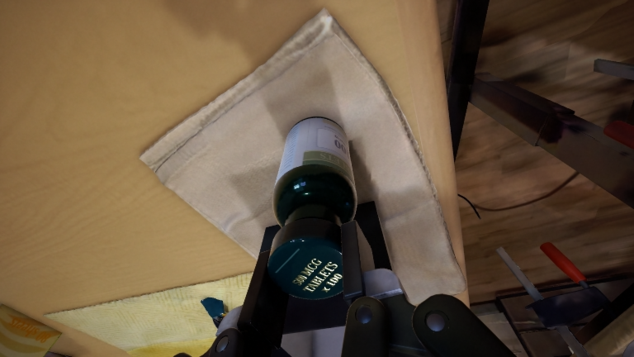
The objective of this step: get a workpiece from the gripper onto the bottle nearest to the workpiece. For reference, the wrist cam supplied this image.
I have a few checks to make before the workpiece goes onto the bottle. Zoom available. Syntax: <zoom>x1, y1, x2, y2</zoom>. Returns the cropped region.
<zoom>250, 180, 380, 310</zoom>
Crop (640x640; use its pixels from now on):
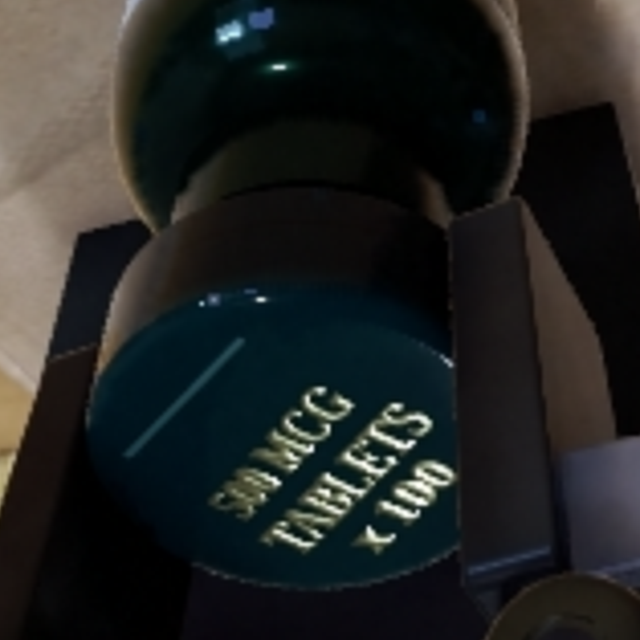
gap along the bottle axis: 5.5 mm
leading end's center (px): x=308, y=341
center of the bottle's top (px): x=311, y=287
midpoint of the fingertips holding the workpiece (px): x=321, y=339
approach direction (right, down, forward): [0.02, -0.59, 0.81]
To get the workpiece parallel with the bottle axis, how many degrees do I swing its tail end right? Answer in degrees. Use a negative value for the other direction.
0
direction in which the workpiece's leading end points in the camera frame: [0.02, -0.49, 0.87]
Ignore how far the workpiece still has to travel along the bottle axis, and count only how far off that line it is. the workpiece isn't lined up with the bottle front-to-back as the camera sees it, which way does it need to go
forward, toward the camera
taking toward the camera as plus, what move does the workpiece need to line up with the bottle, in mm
+1.7 mm
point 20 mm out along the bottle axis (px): x=303, y=463
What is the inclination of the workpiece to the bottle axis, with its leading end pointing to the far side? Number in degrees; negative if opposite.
7
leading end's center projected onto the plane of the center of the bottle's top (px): x=310, y=298
